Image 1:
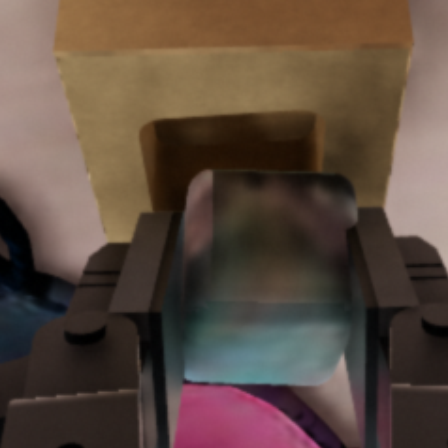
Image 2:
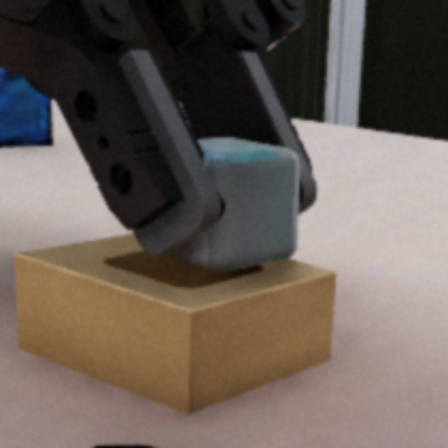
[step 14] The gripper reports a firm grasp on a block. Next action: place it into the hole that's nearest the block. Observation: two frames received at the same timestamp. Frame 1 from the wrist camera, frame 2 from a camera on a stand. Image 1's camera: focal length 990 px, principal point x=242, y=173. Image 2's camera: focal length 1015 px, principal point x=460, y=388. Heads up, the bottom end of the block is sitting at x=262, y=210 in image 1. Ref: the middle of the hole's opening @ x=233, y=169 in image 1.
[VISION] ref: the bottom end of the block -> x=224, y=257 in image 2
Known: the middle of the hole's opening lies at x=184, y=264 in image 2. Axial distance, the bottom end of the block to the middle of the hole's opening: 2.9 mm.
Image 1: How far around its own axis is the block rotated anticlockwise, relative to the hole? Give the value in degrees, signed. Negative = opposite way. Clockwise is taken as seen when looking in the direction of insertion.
-8.6

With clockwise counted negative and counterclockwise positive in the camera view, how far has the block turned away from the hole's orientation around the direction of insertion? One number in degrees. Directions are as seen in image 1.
-8.6°

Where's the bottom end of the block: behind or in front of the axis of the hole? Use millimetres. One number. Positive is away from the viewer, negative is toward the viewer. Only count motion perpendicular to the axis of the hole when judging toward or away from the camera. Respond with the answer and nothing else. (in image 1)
7.9

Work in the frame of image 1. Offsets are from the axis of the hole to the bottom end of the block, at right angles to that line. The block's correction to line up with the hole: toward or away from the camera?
Toward

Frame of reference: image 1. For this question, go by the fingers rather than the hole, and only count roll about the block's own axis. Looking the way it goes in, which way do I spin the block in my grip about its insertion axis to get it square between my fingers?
Counterclockwise

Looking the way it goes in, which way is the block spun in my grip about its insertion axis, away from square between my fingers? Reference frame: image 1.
Clockwise

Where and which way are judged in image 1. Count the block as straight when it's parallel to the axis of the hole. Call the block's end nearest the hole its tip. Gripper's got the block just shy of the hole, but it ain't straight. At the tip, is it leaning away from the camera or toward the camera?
Away

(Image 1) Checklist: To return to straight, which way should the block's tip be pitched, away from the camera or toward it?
The tip should be pitched 3.0° toward the camera.

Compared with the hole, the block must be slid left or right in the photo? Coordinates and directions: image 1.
Left

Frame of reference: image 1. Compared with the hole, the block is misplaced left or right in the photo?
Right

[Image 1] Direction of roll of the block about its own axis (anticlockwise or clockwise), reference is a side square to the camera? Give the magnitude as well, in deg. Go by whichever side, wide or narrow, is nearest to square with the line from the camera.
clockwise, 8.6°
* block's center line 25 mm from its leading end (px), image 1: x=265, y=350
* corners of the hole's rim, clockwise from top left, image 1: x=133, y=114, x=326, y=109, x=318, y=215, x=154, y=219
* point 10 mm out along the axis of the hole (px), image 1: x=233, y=223
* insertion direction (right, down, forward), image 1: [-0.01, -0.83, 0.55]
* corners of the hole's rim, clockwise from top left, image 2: x=90, y=259, x=181, y=242, x=274, y=269, x=187, y=290
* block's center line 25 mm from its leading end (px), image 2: x=223, y=146
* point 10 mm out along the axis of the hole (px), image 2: x=185, y=221
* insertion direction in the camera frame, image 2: [-0.12, 0.93, 0.36]
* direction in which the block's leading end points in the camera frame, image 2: [-0.07, 0.94, 0.34]
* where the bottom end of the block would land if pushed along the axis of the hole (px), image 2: x=224, y=269
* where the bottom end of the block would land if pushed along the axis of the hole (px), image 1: x=262, y=195
